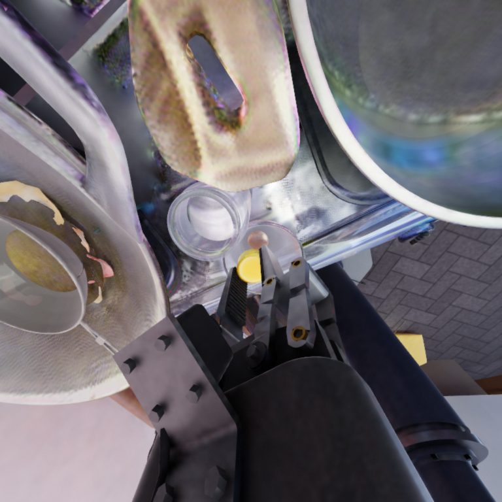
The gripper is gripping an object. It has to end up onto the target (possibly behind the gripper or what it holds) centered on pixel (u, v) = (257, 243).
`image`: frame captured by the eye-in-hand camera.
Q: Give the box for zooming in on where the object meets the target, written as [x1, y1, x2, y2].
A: [190, 200, 290, 300]
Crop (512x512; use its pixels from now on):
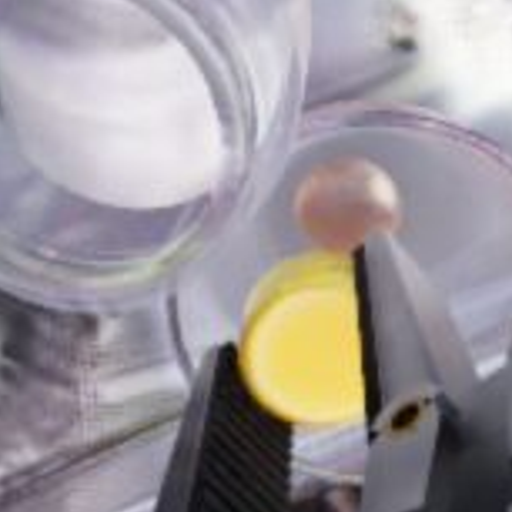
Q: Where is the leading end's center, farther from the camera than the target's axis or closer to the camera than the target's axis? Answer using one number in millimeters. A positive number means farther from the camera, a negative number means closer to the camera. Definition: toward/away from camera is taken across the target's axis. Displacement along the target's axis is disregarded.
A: 9.1
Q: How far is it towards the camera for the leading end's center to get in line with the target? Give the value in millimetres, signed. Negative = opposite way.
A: 9.1
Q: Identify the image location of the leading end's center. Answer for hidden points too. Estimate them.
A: [319, 322]
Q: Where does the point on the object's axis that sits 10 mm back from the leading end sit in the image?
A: [321, 347]
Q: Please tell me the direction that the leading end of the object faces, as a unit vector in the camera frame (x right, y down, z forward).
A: [-0.03, -0.42, 0.91]
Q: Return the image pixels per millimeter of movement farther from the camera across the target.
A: 4.0
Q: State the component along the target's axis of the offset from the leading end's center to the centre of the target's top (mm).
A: 31.1 mm
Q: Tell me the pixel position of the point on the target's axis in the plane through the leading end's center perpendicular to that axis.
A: [344, 284]
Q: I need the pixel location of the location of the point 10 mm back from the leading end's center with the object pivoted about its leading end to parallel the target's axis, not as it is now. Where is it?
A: [317, 348]
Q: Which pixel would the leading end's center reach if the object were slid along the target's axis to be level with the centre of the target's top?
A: [325, 256]
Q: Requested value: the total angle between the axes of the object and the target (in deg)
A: 4°
